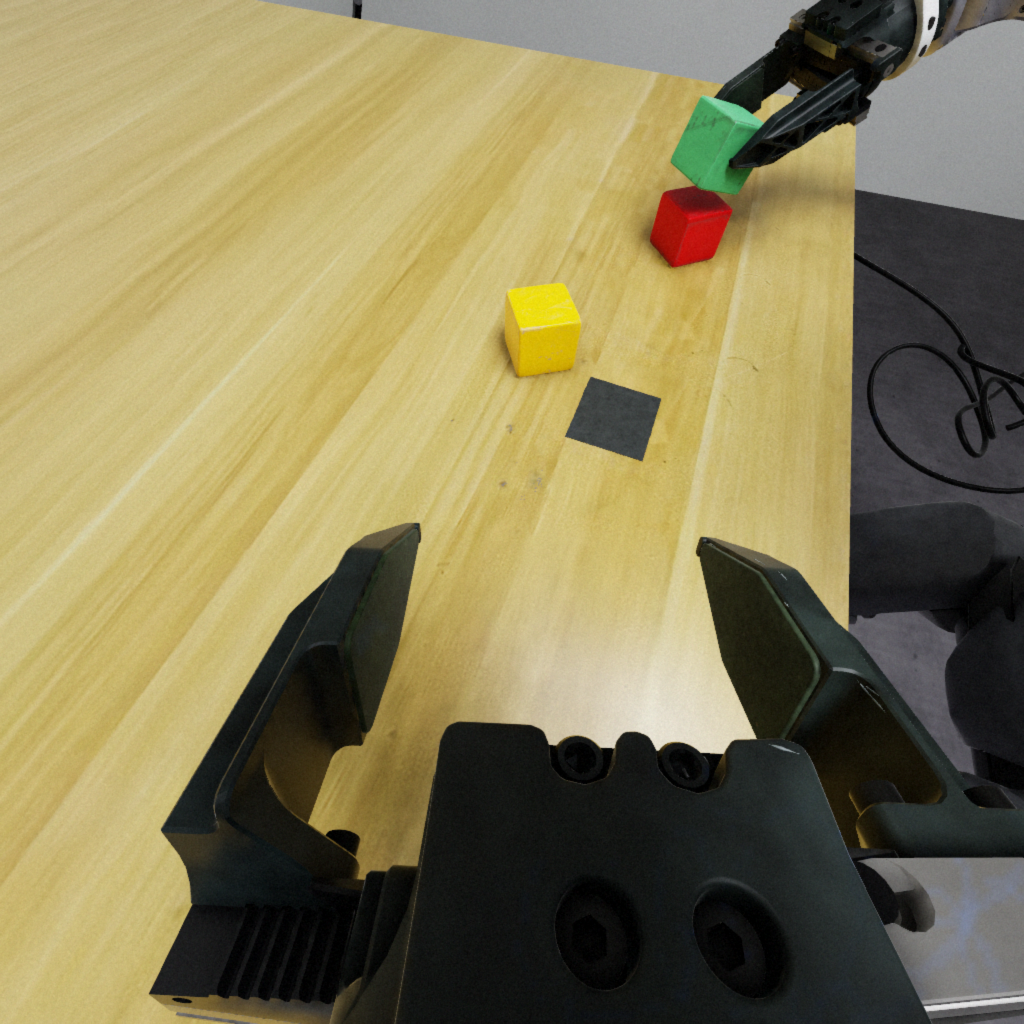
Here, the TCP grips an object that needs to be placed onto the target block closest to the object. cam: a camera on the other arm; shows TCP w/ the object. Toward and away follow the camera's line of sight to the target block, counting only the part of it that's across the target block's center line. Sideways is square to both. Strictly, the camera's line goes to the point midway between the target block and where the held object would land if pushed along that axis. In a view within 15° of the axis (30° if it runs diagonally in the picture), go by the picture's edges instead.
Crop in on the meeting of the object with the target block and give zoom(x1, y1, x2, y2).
zoom(590, 90, 800, 300)
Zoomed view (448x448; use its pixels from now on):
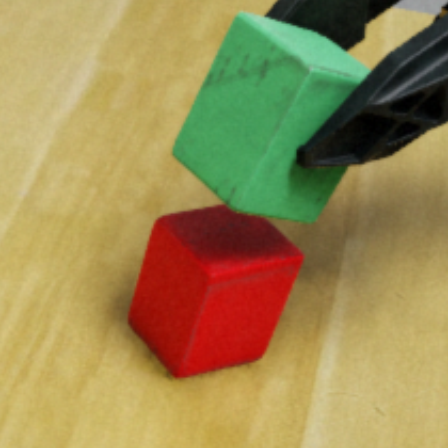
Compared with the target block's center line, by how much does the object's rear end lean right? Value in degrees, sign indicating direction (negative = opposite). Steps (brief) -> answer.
Lower end at [241, 190]
30 mm back along its center line: [296, 86]
If it were straight, that would be at [276, 86]
The difference has a component of 19.0 px right
At about 3.2 px/mm, that's 19.0 / 3.2 = 5.9 mm
Its rear end leans asin(5.9 / 30) = 11° that way, so its lower end points left
=> 11
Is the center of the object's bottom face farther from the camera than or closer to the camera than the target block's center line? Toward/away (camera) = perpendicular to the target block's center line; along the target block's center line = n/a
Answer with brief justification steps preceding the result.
Lower end at [241, 190], target block at [230, 234]
Gap along the axis ≈ 17.0 mm
Pushed straight on, it lands at [223, 242]
Its miss has a component of 9.5 px closer to the camera
Scale that way ≈ 1.48 px/mm
Offset = 9.5 / 1.48 = 6.4 mm
=> closer
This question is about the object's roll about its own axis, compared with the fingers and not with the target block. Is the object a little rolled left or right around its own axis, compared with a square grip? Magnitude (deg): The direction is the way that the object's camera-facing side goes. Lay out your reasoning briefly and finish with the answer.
Across its lower end, its midline runs from [208, 161] to [275, 220]
Square in the fingers, that would run from [209, 161] to [274, 220]
So it's rolled about 1° right
=> 1° right
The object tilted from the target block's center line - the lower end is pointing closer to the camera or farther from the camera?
closer
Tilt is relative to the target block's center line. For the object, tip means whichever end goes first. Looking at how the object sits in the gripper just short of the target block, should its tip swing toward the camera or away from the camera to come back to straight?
Its tip should swing 11° away from the camera.
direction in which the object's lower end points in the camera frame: [-0.28, 0.56, 0.78]
